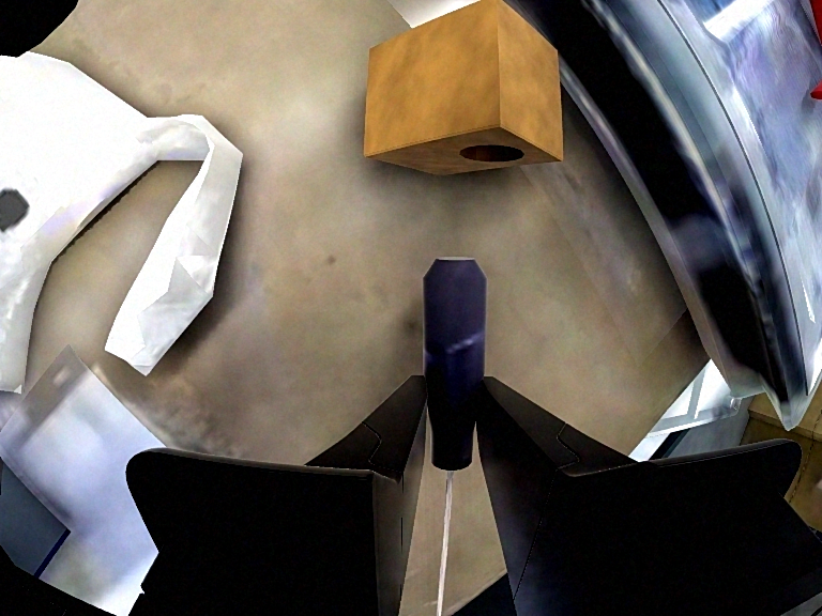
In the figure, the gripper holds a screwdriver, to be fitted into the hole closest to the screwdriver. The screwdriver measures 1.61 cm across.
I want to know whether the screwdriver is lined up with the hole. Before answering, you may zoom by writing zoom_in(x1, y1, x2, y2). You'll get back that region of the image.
zoom_in(140, 120, 620, 600)
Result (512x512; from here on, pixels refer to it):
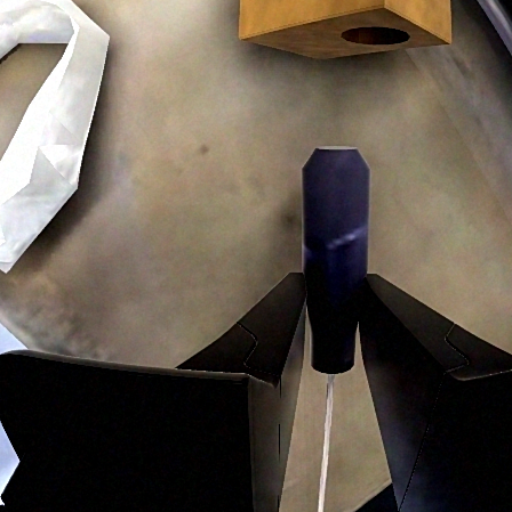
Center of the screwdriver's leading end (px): (336, 147)
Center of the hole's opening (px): (375, 36)
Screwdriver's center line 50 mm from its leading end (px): (332, 342)
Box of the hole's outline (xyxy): [341, 26, 410, 44]
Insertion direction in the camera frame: [0.03, -0.99, -0.10]
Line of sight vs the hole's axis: 75°
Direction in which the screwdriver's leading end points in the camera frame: [-0.01, -0.98, -0.21]
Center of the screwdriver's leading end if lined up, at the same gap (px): (373, 149)
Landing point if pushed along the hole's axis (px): (339, 29)
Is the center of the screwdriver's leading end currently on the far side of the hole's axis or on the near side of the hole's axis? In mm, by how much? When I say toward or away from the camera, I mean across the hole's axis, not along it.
Near side, 5 mm
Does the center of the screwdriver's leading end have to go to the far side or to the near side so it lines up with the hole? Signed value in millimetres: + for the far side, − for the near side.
5
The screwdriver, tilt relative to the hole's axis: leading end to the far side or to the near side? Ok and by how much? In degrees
Near side, 6°
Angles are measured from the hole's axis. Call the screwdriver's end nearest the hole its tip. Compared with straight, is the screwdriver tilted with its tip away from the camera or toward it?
It's tilted with its tip toward the camera.
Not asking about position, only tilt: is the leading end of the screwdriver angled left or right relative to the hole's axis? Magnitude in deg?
Left, 1°
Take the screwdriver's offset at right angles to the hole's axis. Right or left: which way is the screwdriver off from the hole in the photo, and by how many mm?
Left, 9 mm
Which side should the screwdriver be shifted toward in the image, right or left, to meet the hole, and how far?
Right, 9 mm
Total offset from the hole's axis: 10 mm
